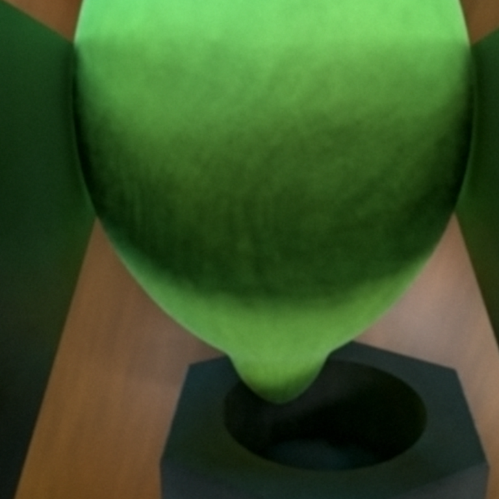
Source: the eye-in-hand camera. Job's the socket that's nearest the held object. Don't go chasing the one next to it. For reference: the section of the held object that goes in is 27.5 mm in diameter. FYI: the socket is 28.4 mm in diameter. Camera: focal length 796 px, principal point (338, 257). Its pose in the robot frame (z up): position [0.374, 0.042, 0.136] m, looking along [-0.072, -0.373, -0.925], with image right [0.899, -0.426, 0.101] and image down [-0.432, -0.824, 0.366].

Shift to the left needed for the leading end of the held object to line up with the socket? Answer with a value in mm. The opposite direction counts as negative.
-6.3
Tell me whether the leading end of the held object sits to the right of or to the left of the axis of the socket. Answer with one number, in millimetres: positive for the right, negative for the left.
-6.3
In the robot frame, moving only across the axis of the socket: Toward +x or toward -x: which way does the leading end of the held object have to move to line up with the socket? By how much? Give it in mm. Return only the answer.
+x, 5.6 mm
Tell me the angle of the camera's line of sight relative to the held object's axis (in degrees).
61°
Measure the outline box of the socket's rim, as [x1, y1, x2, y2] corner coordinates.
[221, 358, 427, 471]
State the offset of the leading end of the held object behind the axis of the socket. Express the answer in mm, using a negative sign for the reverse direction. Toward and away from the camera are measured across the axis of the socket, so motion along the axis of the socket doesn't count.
-0.7
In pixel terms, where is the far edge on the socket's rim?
(323, 358)
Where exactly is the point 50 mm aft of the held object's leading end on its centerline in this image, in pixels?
(274, 19)
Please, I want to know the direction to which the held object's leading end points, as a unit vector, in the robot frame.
[-0.44, -0.90, 0.05]
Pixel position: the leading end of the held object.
(279, 400)
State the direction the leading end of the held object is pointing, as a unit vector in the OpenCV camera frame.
[-0.01, 0.95, 0.32]
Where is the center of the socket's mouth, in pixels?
(324, 408)
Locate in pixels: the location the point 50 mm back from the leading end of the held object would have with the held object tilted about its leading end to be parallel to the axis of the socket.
(284, 21)
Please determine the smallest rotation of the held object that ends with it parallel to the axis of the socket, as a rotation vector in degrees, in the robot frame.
[3, -1, -1]
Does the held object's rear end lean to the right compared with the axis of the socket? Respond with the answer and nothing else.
no
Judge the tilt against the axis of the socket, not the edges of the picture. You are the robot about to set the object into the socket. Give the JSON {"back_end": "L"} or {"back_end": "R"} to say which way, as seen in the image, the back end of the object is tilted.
{"back_end": "L"}
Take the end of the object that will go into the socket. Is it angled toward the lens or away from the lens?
Toward the lens
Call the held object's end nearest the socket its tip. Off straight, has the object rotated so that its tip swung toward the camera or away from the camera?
Toward the camera
